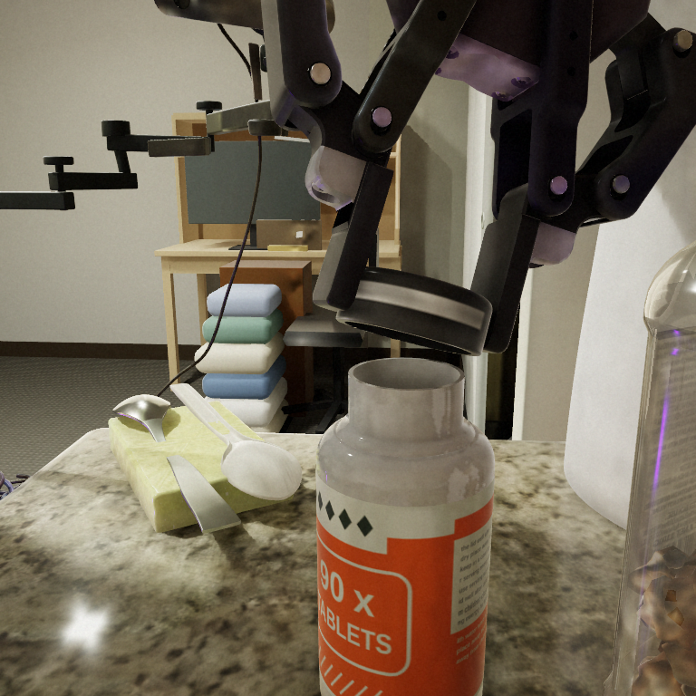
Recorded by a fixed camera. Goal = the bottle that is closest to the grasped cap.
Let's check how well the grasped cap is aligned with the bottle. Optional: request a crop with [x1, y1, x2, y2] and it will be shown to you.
[340, 190, 560, 410]
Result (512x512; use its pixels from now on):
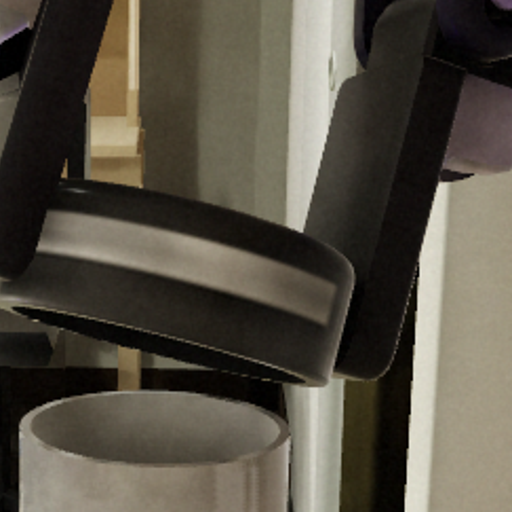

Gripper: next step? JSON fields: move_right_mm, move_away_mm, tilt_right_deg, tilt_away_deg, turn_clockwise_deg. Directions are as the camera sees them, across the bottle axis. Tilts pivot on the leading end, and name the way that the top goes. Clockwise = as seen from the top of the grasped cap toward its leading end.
{"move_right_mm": -0.2, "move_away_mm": 0.5, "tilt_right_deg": -13, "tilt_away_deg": -17, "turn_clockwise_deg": 0}
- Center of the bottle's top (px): (153, 425)
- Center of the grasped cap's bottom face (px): (156, 345)
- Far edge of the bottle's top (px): (154, 390)
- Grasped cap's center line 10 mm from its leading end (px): (178, 261)
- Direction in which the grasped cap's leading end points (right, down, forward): [-0.25, 0.97, -0.03]
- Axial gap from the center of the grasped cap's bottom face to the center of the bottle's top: 9.8 mm
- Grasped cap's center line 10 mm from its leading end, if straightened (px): (158, 260)
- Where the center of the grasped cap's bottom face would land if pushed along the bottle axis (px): (155, 427)
